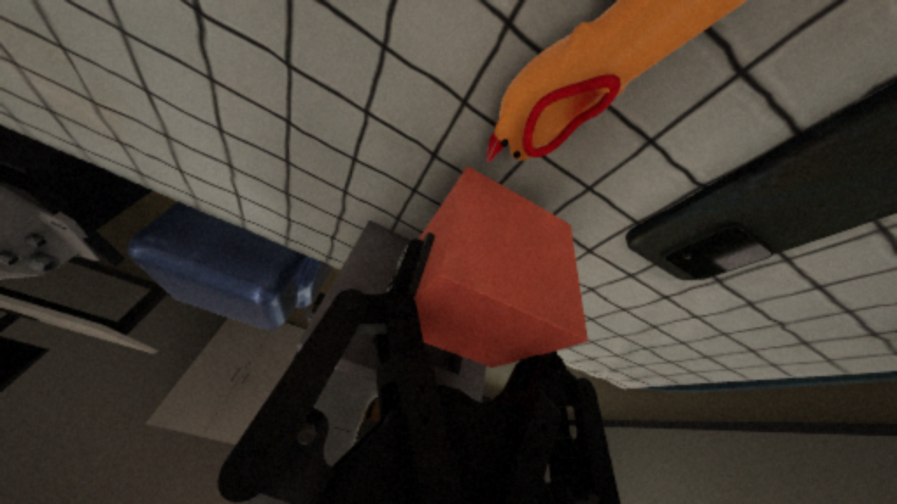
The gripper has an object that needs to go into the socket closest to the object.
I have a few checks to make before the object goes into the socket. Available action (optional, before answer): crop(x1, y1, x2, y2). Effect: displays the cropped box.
crop(290, 230, 550, 490)
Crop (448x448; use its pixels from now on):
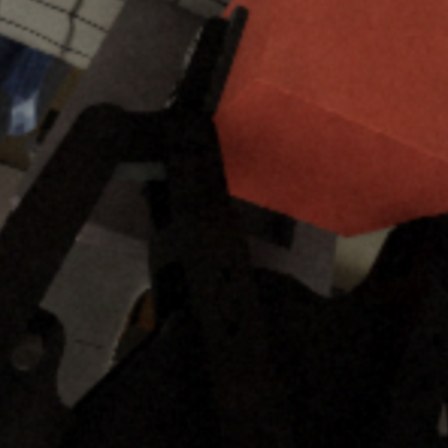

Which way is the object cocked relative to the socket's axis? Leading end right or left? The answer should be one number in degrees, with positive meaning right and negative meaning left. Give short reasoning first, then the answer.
Leading end at (280, 117)
50 mm back along its center line: (356, 55)
If it were straight, that would be at (355, 57)
The difference has a component of 1.6 px right
At about 2.91 px/mm, that's 1.6 / 2.91 = 0.5 mm
Its rear end leans asin(0.5 / 50) = 1° that way, so its leading end points left
=> -1

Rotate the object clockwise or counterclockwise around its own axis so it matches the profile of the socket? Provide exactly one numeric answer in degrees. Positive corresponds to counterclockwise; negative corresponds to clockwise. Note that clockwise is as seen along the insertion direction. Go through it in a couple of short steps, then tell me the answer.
Across its leading end, its midline runs from (197, 82) to (355, 148)
Matched to the socket, that would run from (197, 80) to (355, 150)
So it's rolled about 1° counterclockwise
=> -1

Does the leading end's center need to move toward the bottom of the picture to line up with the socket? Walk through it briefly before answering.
Leading end at (280, 117), socket at (240, 147)
Gap along the axis ≈ 52.7 mm
Pushed straight in, it lands at (230, 156)
Its miss has a component of 10.2 px toward the bottom of the picture
Scale that way ≈ 2.05 px/mm
Offset = 10.2 / 2.05 = 5.0 mm
=> No

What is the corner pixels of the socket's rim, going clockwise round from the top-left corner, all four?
(195, 57), (315, 111), (290, 250), (139, 195)

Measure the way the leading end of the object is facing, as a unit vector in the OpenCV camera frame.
[-0.44, 0.50, 0.75]

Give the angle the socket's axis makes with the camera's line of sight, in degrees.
28
